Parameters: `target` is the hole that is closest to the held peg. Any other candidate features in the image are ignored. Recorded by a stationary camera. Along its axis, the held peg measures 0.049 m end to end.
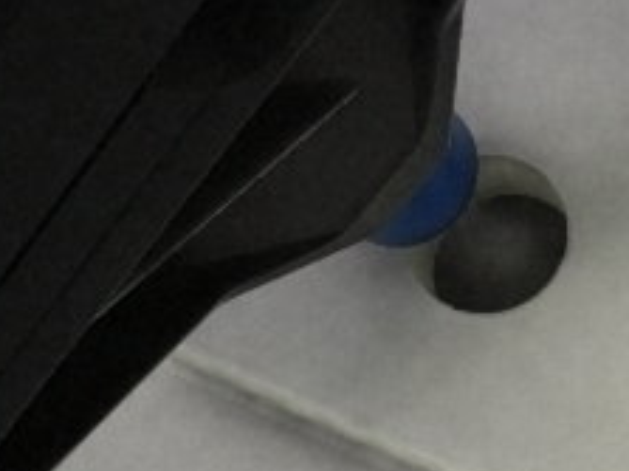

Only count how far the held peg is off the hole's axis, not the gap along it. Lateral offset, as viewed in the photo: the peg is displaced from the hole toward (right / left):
Left
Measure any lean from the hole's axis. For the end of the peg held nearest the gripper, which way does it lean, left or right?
left
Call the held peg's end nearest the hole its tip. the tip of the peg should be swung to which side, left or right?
left
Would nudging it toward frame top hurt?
Yes
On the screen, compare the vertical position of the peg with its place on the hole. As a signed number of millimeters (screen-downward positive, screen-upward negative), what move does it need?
+6 mm
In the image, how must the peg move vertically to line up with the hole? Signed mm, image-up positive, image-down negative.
-6 mm
